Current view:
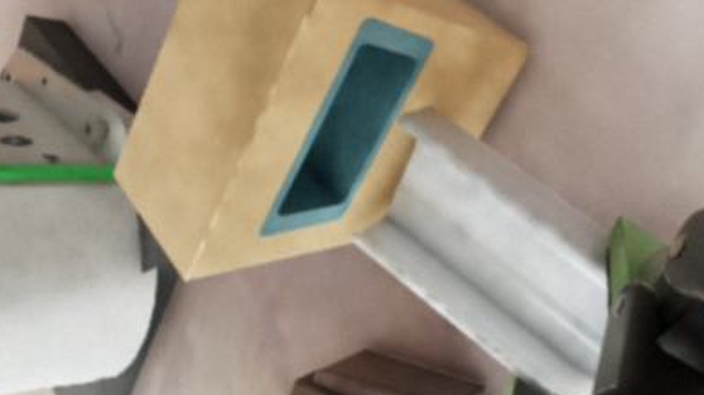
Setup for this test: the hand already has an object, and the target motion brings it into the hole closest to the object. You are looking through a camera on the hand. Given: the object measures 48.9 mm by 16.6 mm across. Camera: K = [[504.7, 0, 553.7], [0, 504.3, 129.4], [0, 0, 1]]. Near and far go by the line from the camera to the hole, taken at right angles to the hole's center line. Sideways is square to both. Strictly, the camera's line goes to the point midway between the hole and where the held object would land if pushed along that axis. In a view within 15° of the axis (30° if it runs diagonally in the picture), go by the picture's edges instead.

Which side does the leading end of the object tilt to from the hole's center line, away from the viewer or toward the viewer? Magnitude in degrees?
toward, 10°
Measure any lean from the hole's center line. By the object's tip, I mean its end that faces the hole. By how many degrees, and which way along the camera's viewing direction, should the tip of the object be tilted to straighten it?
10° away from the camera
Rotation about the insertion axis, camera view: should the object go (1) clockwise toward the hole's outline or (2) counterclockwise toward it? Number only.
1
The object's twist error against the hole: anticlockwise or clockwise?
The twist error is anticlockwise.
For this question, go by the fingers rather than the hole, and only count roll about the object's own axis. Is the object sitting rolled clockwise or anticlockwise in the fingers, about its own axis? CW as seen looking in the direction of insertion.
anticlockwise
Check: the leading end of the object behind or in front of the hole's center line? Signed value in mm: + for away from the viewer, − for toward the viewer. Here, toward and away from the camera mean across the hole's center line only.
20
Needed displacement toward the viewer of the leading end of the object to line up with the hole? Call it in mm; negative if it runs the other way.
20
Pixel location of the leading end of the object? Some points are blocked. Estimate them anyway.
[391, 172]
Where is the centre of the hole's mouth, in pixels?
[350, 134]
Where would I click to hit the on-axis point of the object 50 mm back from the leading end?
[523, 274]
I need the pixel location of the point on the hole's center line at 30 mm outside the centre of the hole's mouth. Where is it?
[420, 203]
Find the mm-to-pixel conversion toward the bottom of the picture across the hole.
3.9
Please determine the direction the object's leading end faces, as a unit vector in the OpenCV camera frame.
[-0.81, -0.56, 0.18]
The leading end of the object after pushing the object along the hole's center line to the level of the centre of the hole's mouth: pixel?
[381, 162]
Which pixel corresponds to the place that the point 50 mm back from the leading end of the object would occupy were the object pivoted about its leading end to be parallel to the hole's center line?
[506, 286]
